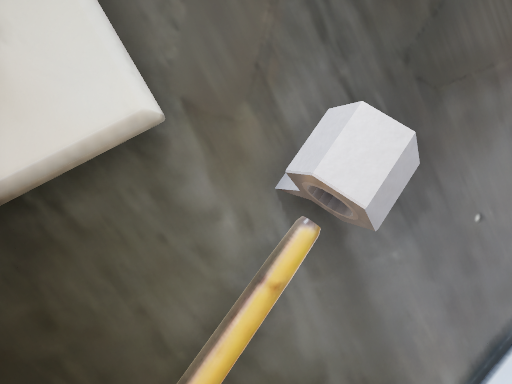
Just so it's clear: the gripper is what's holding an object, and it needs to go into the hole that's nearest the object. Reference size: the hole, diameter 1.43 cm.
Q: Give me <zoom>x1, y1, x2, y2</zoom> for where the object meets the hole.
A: <zoom>230, 130, 430, 330</zoom>
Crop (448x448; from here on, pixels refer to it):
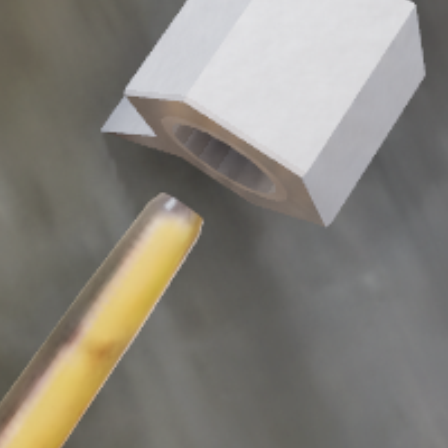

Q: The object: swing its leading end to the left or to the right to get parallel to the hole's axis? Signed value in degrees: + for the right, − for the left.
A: -1

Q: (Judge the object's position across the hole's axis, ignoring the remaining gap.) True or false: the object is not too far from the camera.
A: False

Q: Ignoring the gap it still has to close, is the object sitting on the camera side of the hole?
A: No
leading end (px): [182, 206]
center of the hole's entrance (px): [222, 159]
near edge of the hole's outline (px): [231, 146]
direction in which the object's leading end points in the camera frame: [0.58, -0.81, 0.10]
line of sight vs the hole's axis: 77°
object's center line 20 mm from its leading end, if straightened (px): [94, 338]
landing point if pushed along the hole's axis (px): [210, 165]
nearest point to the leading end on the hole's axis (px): [192, 203]
